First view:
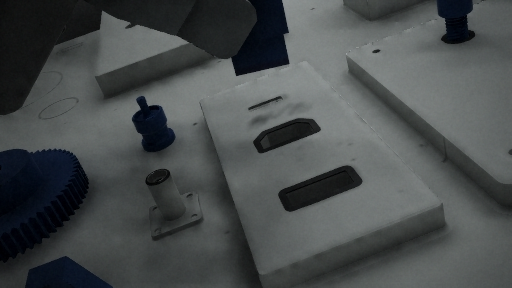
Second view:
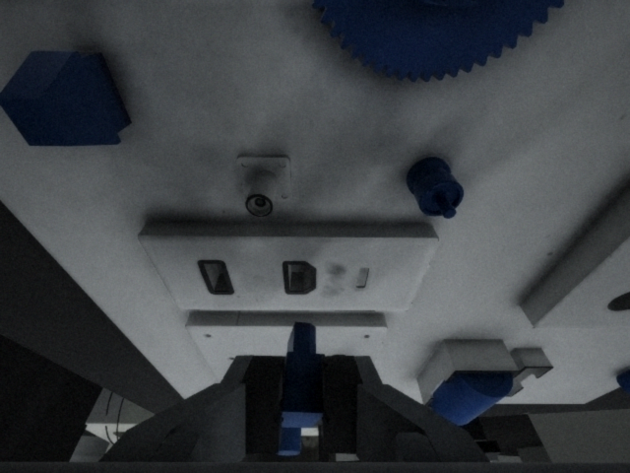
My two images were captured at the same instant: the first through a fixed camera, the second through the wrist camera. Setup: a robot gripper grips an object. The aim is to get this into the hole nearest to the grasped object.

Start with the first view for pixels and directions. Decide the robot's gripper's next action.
Tilt the object's rear end 3° left, pivoting on its leading end. Shift the object 1 mm right and 2 mm towards the camera. Then slide it straight in.
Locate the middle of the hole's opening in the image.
(285,133)
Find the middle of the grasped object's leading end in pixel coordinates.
(262,65)
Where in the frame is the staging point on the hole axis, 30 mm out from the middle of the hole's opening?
(261,56)
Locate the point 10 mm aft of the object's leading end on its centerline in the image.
(255,37)
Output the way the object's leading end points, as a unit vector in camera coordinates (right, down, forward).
[0.22, 0.84, 0.50]
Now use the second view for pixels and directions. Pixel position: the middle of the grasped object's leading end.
(301,333)
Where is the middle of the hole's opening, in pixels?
(299,278)
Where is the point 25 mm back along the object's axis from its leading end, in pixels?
(298,413)
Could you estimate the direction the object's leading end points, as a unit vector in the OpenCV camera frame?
[0.00, -0.71, 0.70]
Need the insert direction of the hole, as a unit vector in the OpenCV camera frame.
[0.00, -0.67, 0.74]
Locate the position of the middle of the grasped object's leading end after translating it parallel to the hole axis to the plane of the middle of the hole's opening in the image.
(303,278)
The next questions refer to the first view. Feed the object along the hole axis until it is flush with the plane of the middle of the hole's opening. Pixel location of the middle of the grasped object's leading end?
(282,131)
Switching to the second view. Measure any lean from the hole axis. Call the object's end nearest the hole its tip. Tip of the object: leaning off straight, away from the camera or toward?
Toward
